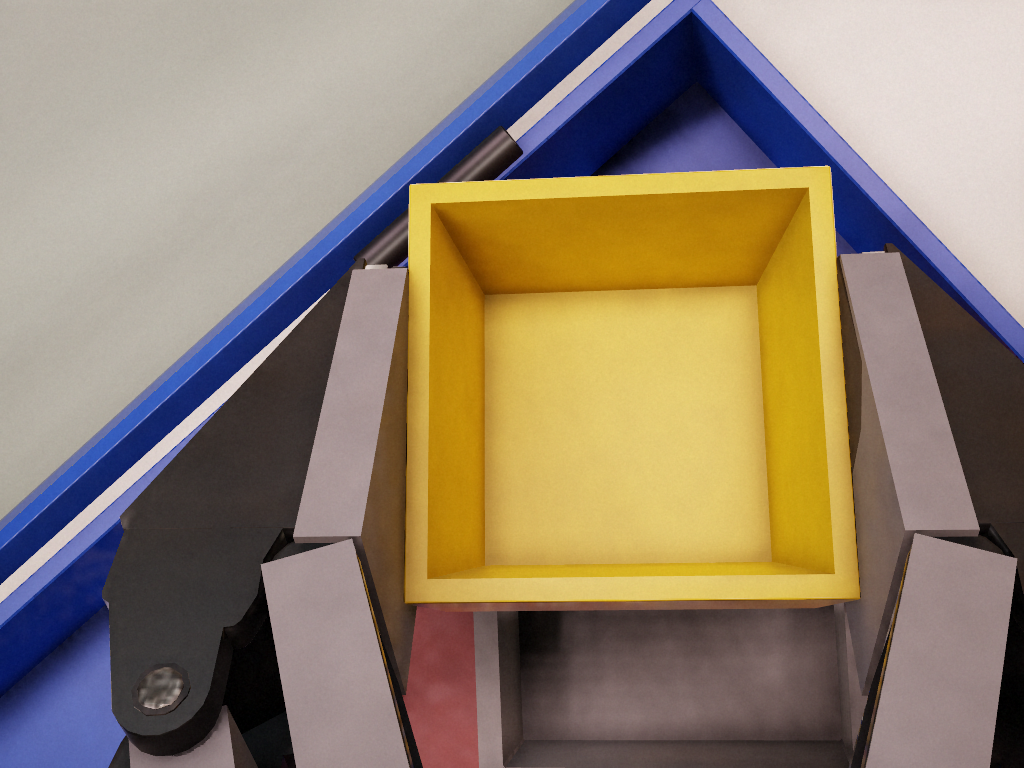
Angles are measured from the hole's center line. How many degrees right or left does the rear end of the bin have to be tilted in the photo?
5° left.

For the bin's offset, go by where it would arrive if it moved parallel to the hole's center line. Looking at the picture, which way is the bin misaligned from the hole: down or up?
Up

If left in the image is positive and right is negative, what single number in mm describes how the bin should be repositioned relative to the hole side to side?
-4 mm

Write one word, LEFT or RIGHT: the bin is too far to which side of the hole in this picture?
LEFT

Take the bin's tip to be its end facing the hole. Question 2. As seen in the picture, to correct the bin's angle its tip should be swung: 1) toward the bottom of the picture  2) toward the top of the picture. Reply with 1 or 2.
2
